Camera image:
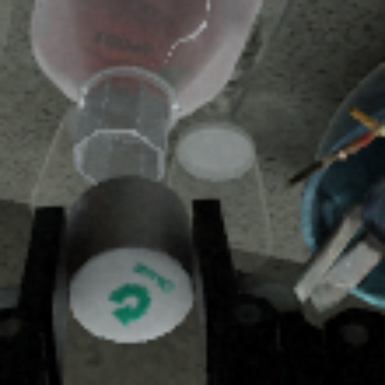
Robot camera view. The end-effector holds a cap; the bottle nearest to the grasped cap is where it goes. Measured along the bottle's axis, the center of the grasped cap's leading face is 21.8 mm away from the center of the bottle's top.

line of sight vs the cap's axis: 41 degrees
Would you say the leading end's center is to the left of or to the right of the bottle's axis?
right
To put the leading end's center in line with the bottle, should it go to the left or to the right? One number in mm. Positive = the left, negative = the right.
5.1
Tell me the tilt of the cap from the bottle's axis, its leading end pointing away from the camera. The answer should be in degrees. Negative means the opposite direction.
14
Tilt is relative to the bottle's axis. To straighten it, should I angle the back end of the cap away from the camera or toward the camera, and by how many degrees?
Away from the camera, 14 degrees
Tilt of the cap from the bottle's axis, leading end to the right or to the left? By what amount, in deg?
left, 6 degrees
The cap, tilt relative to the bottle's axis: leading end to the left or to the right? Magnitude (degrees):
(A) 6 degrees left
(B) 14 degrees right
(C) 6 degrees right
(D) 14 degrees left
A
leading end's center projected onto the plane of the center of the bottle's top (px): (137, 161)
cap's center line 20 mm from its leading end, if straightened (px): (119, 298)
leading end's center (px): (128, 226)
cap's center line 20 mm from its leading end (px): (129, 285)
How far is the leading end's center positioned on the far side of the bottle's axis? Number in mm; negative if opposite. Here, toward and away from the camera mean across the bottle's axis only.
-1.2
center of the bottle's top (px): (119, 161)
